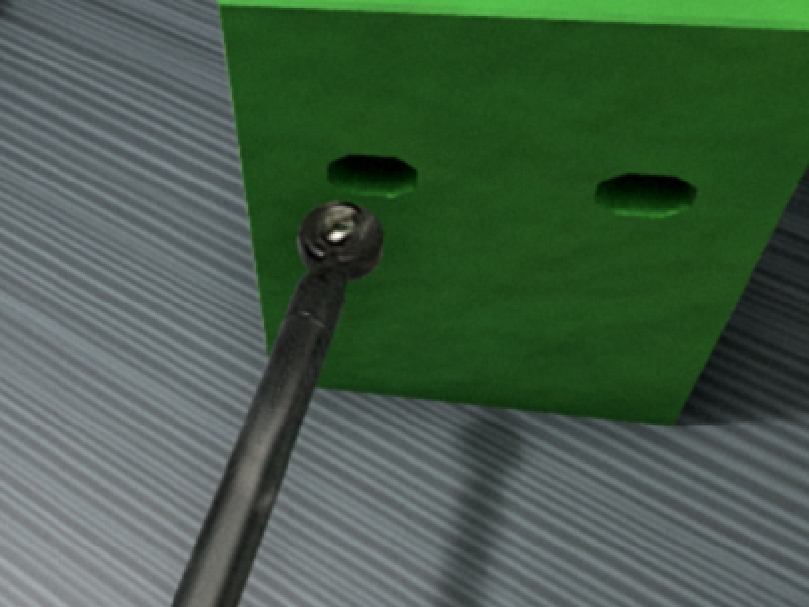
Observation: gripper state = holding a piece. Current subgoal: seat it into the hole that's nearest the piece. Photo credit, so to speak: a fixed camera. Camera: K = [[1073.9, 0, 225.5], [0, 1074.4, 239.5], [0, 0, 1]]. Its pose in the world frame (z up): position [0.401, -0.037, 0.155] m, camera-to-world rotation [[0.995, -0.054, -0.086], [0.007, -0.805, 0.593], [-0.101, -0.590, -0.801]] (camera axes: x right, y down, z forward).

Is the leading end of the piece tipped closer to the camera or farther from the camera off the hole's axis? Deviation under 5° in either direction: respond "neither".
neither
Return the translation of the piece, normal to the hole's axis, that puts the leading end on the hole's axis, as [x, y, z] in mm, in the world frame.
[1.7, -0.3, -1.0]
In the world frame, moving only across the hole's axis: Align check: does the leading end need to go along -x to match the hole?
no
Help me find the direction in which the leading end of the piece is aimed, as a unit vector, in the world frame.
[0.33, 0.94, -0.07]
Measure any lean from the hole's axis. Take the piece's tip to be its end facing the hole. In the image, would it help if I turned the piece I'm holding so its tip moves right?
No
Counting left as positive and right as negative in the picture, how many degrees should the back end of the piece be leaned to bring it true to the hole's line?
-10°
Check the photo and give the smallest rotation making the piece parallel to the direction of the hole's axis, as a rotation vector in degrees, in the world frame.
[4, -1, 10]
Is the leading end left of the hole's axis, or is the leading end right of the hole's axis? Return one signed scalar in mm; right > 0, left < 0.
-2
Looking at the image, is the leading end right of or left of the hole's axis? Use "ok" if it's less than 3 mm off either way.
ok
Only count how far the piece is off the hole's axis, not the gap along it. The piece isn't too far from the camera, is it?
No, it isn't.
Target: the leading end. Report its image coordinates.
(352, 210)
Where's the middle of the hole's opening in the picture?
(372, 176)
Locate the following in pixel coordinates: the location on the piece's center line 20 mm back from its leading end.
(299, 347)
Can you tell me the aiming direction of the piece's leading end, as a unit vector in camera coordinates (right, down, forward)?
[0.34, -0.74, 0.58]
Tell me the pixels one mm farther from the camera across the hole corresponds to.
5.3
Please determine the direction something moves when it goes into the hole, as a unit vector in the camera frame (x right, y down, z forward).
[0.18, -0.80, 0.57]
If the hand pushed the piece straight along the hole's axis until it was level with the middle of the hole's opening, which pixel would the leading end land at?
(357, 169)
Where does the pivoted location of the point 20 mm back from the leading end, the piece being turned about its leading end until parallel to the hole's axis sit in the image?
(331, 360)
